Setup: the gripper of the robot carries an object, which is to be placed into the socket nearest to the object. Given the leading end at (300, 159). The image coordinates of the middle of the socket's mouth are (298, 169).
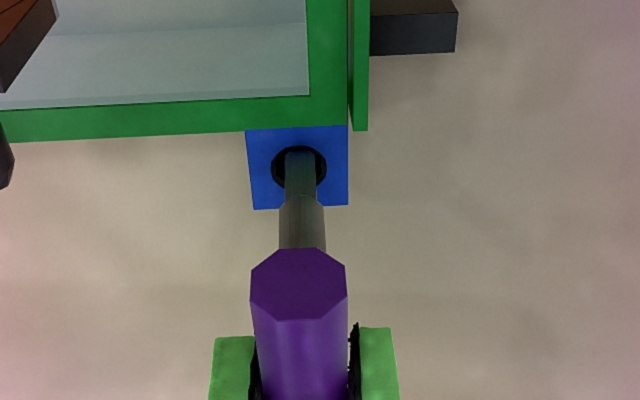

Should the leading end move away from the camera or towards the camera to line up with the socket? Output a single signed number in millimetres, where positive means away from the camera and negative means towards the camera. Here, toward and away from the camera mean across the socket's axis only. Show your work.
Leading end at (300, 159), socket at (298, 169)
Gap along the axis ≈ 1.8 mm
Pushed straight in, it lands at (299, 155)
Its miss has a component of 13.1 px towards the camera
Scale that way ≈ 2.97 px/mm
Offset = 13.1 / 2.97 = 4.4 mm
Answer: +4.4
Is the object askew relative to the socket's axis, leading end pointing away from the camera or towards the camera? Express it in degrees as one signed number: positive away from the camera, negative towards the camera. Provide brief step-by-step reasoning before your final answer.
If it were straight, the object would be seen about 34° from end-on
It's seen about 38° from end-on
Its back end leans 38 - 34 = 4° away from the camera, so its leading end points towards the camera
Answer: -4
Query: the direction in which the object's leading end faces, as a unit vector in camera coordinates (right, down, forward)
[-0.04, -0.66, 0.75]
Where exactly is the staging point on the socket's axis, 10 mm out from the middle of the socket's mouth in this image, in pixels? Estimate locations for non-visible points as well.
(299, 190)
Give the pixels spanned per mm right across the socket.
3.6
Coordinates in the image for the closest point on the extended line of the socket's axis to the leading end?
(298, 172)
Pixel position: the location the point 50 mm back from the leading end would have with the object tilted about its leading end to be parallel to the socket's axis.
(305, 289)
